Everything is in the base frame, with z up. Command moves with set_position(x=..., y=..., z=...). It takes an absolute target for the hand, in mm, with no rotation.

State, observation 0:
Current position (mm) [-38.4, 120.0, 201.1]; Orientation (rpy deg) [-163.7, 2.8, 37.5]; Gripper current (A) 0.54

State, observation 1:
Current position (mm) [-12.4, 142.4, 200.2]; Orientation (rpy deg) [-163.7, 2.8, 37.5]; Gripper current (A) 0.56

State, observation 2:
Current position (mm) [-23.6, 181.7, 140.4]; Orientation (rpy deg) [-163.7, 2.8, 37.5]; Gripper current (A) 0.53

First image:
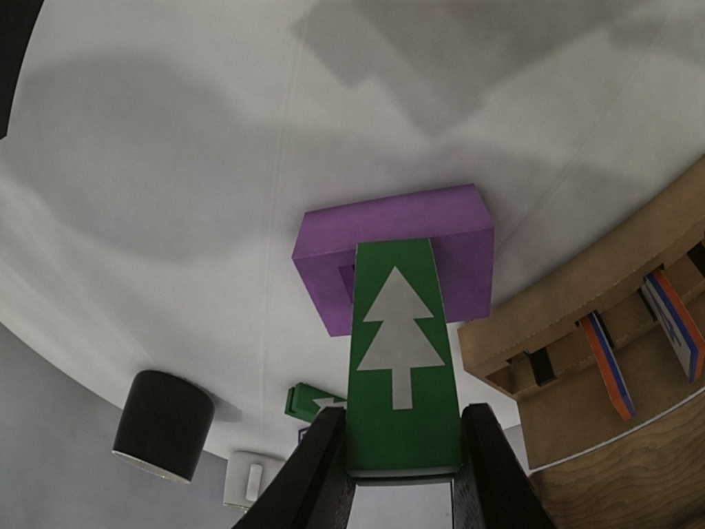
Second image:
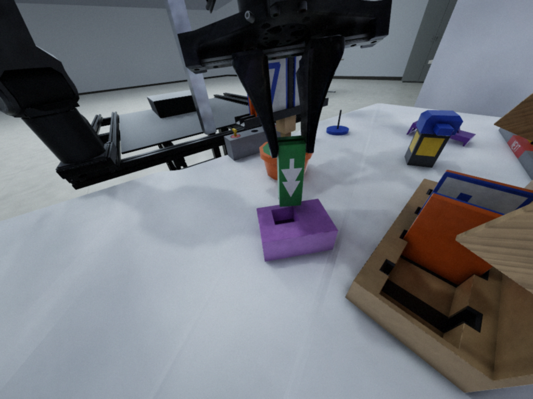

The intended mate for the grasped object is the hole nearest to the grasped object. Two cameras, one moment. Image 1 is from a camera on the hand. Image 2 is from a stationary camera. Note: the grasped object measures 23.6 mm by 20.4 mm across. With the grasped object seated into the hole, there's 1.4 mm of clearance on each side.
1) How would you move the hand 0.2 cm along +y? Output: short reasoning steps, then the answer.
Now at [-23.6, 181.7, 140.4]
Move by [0.0, 2.0, 0.0]
x: -23.6 + 0.0 = -23.6
y: 181.7 + 2.0 = 183.7
z: 140.4 + 0.0 = 140.4
Answer: set_position(x=-23.6, y=183.7, z=140.4)

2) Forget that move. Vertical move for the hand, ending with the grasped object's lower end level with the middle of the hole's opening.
set_position(x=-23.6, y=181.7, z=133.9)
